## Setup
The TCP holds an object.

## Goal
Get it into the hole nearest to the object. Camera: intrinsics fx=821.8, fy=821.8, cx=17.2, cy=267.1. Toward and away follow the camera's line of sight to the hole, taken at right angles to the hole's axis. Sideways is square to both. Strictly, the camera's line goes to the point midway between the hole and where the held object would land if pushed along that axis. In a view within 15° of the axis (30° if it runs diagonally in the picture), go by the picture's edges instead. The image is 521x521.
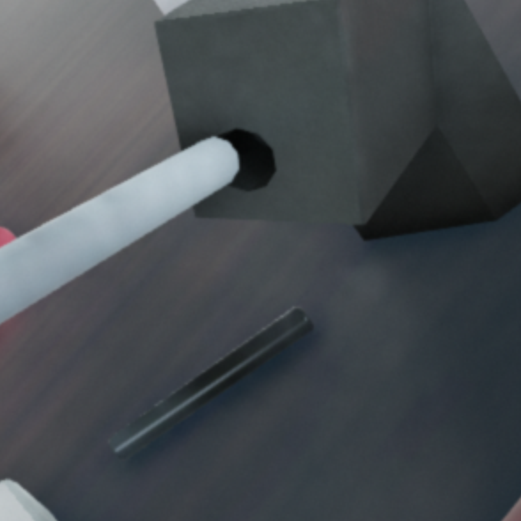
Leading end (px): (219, 159)
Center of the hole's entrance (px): (242, 160)
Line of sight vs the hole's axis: 35 degrees
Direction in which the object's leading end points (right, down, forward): [0.67, -0.38, 0.64]
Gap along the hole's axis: 2.0 mm
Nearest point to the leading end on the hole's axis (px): (236, 167)
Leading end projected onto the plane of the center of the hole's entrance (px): (226, 153)
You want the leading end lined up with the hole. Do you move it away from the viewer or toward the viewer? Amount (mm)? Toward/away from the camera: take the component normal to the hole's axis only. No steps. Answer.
1.0 mm toward
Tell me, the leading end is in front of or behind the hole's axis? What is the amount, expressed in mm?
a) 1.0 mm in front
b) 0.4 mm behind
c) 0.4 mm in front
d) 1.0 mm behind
d
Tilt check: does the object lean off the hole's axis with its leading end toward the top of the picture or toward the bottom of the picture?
Down
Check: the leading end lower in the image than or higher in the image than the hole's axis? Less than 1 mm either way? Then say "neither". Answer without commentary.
Higher
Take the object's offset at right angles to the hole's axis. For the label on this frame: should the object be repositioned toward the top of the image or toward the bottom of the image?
Bottom
